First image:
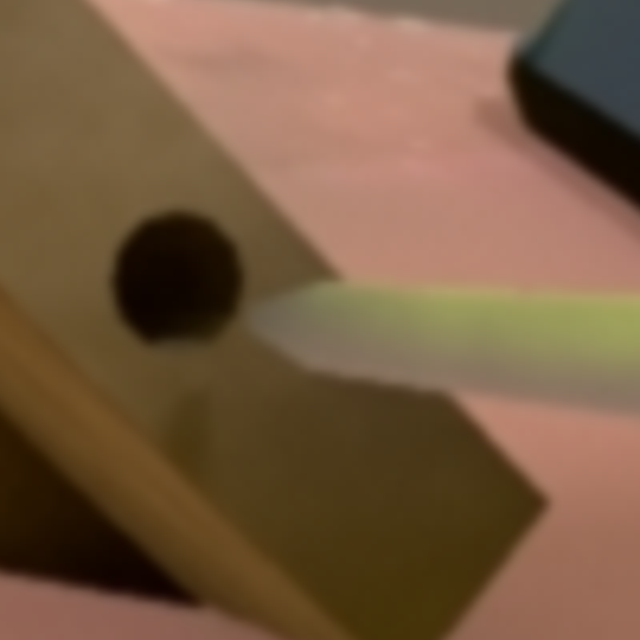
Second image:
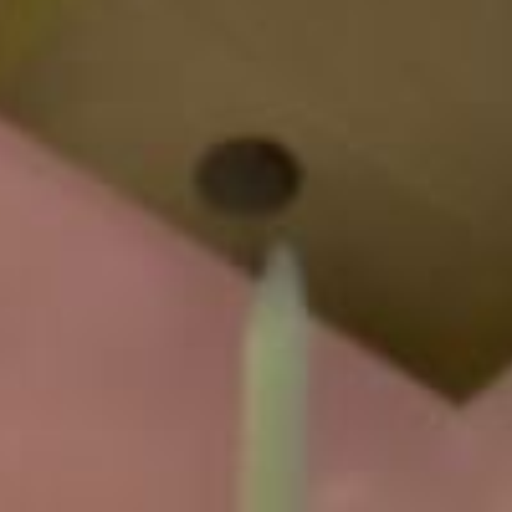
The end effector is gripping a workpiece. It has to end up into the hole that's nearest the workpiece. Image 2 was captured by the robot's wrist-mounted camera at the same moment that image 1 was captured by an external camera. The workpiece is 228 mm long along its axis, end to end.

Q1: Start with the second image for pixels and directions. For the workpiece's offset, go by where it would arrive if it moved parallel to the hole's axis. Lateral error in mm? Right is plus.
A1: 2 mm
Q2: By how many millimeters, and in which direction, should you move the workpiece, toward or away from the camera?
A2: 2 mm toward the camera
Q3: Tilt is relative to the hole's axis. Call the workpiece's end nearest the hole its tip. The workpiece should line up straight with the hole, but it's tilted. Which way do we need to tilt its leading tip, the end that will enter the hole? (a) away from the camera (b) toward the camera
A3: a
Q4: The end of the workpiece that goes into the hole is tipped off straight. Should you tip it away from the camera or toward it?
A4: away
